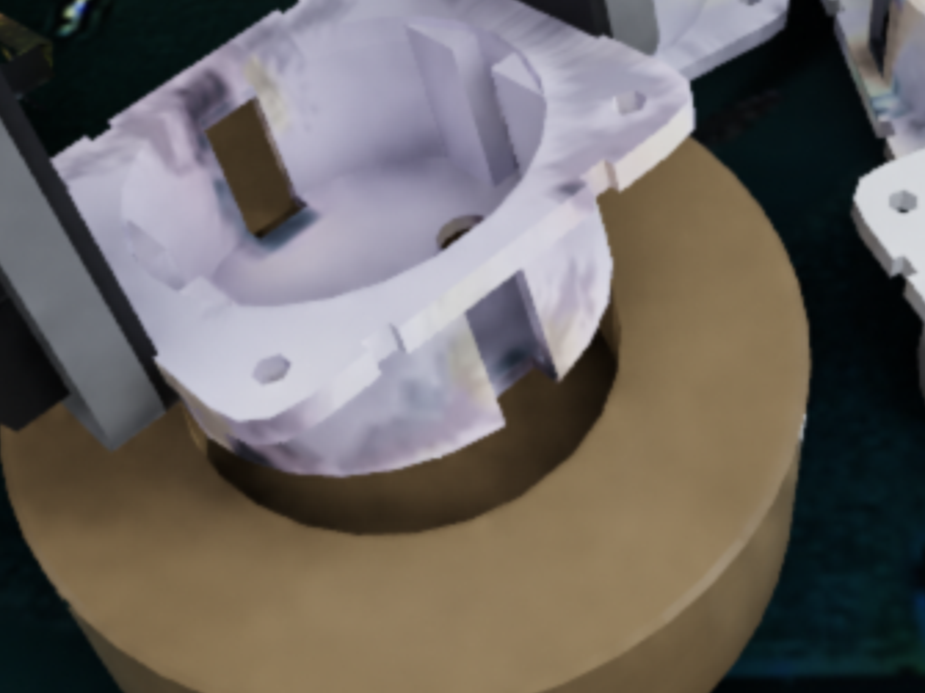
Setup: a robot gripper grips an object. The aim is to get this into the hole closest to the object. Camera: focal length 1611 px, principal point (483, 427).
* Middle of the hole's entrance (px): (397, 342)
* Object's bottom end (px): (391, 306)
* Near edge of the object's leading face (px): (422, 468)
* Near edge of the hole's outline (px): (439, 529)
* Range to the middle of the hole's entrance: 15.4 cm
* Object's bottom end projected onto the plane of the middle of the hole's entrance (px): (399, 344)
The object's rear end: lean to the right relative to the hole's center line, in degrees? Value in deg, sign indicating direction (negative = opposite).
-6.8
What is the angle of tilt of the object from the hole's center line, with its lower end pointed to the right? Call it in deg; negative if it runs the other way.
6.8
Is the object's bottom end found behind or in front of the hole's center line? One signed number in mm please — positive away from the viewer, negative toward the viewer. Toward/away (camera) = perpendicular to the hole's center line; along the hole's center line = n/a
-0.2
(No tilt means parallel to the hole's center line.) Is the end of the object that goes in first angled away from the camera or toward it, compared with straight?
toward
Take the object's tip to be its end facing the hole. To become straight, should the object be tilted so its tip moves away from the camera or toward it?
It should be tilted so its tip moves away from the camera.
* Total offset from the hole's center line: 0.3 mm
